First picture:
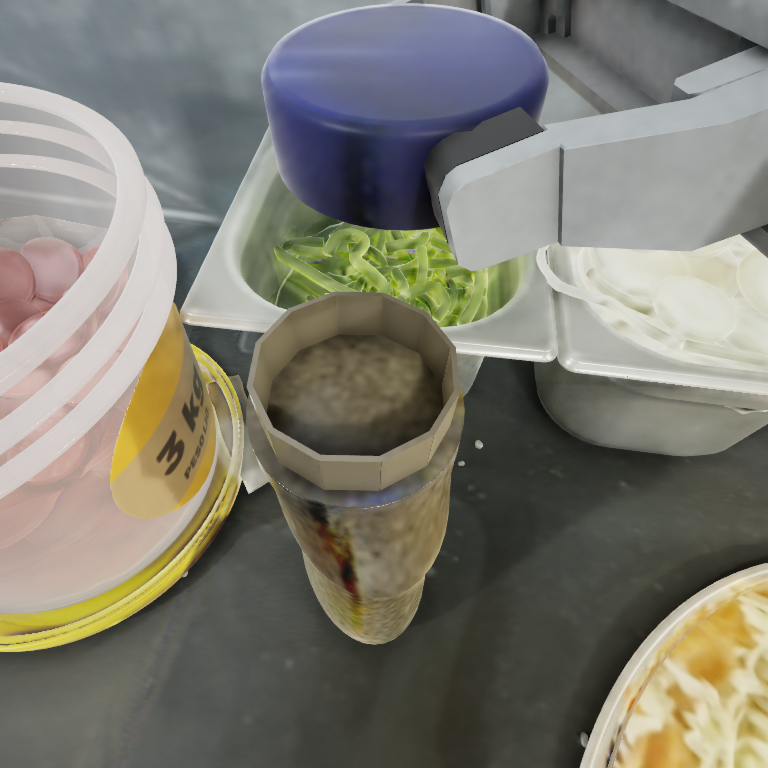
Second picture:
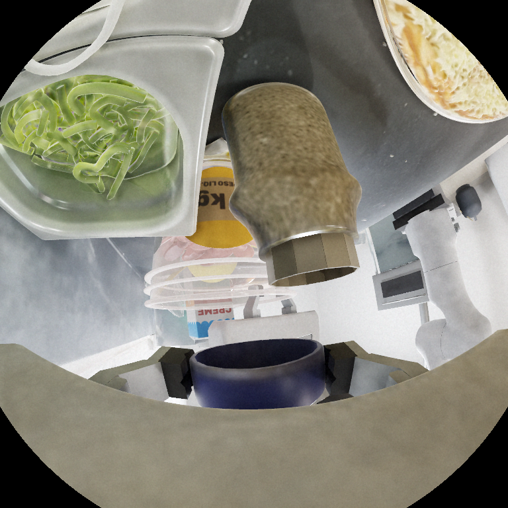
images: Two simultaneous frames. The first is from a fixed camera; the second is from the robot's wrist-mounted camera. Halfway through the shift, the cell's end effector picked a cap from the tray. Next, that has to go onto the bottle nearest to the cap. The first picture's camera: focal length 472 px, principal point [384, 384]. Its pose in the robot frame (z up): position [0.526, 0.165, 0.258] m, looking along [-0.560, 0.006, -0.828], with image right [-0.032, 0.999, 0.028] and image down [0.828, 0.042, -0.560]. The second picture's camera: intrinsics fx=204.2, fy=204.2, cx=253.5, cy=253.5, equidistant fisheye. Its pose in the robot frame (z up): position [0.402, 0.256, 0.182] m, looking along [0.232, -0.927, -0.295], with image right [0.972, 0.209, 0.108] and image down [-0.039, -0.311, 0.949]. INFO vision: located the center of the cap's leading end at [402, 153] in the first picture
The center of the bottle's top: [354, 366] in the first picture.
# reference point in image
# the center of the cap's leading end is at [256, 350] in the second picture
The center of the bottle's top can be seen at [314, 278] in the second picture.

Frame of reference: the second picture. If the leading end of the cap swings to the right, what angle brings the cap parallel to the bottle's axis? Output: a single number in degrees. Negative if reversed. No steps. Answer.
-1
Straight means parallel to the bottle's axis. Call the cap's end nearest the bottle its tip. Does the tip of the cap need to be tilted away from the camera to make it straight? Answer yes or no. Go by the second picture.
yes
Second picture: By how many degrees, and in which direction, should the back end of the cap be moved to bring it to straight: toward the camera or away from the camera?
2°, toward the camera
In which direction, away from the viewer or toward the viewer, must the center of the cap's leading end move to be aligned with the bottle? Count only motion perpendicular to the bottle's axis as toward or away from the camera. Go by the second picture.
away
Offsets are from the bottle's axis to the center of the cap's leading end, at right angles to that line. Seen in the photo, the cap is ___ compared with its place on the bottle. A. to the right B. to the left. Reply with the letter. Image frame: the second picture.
B
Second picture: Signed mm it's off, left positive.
32.4 mm
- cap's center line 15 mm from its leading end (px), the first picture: [403, 82]
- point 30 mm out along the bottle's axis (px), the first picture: [351, 271]
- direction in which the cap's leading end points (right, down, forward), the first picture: [0.02, 0.56, 0.83]
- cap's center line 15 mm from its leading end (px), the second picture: [259, 381]
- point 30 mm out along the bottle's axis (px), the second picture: [322, 332]
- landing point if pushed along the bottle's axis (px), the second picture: [248, 280]
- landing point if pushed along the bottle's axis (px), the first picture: [395, 258]
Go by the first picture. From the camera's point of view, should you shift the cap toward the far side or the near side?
The near side
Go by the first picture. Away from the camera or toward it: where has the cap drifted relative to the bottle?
Away from it
